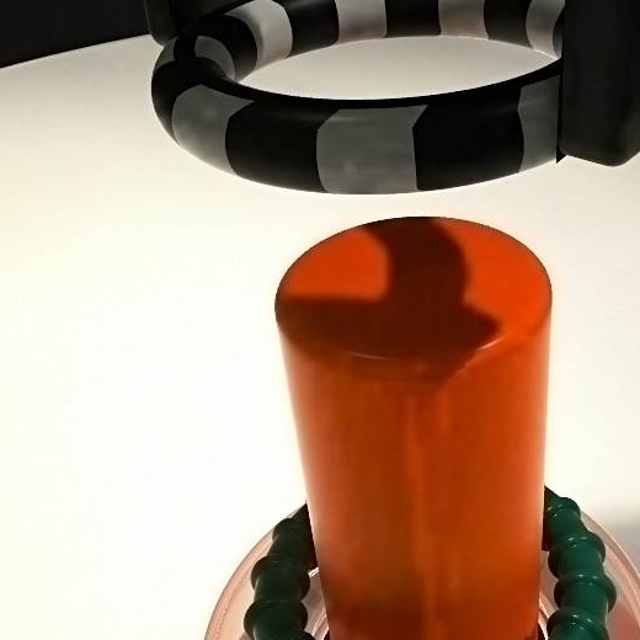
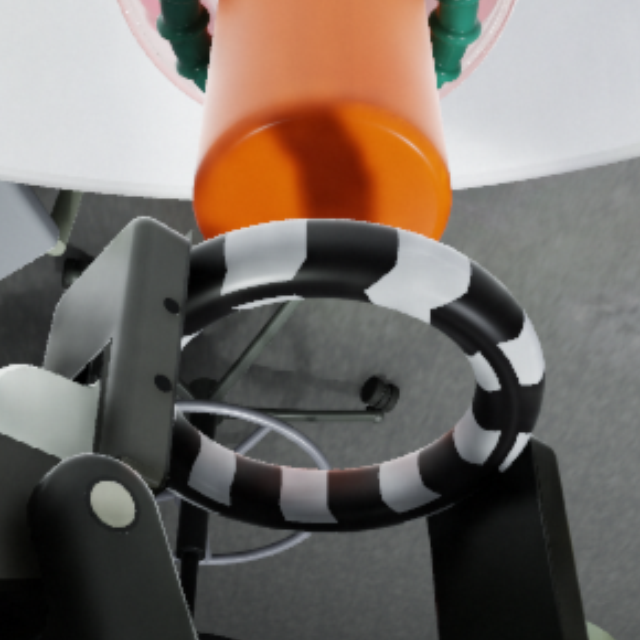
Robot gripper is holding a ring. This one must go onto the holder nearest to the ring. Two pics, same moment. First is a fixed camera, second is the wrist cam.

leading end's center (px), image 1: (400, 100)
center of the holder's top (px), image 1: (412, 274)
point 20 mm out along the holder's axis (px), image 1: (404, 150)
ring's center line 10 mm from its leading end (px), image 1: (394, 25)
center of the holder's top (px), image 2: (322, 217)
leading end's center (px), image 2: (321, 364)
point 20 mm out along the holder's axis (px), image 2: (322, 311)
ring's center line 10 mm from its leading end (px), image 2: (321, 420)
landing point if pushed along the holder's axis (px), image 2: (320, 227)
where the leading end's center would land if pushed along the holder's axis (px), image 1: (411, 283)
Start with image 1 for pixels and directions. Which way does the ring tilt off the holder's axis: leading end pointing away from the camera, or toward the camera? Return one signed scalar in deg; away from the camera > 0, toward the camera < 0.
0
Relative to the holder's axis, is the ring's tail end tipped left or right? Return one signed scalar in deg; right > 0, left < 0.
-1
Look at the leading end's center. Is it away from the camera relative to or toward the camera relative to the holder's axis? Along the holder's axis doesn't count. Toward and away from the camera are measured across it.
toward
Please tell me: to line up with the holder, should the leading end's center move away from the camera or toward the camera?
away
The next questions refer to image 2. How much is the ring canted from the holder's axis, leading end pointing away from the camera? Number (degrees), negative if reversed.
0
